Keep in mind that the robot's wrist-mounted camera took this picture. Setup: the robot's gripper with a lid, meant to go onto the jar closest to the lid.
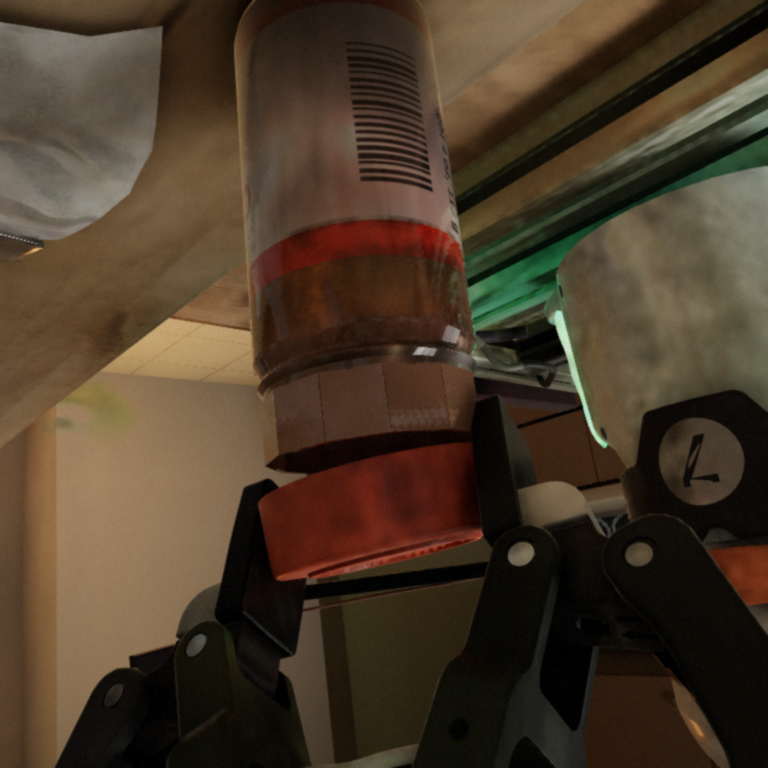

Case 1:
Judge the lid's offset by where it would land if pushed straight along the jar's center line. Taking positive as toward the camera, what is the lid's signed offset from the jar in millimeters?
-3.8 mm
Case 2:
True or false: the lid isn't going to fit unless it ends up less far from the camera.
True
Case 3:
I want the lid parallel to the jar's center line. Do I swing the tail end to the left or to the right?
Left
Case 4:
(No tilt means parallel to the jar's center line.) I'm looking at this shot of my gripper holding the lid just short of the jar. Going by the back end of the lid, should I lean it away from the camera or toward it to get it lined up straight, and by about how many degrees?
Away from the camera, 2°
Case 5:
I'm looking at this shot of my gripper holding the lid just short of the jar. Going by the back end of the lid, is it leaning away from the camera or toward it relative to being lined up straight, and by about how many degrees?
Toward the camera, 2°
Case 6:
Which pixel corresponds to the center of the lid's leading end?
[379, 478]
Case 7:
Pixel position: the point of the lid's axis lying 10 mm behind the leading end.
[389, 521]
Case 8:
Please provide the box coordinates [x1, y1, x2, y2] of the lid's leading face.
[258, 441, 497, 509]
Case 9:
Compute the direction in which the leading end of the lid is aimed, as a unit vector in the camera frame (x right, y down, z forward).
[-0.23, -0.93, 0.28]
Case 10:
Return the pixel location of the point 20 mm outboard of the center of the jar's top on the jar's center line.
[387, 543]
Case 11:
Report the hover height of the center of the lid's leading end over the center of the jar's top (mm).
5.0
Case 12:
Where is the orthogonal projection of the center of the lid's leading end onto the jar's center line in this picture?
[379, 476]
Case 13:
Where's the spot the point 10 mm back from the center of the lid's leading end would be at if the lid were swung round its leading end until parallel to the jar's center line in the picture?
[384, 522]
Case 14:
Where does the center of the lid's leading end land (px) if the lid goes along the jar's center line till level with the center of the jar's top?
[376, 457]
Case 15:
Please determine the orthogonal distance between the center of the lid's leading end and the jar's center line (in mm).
3.8
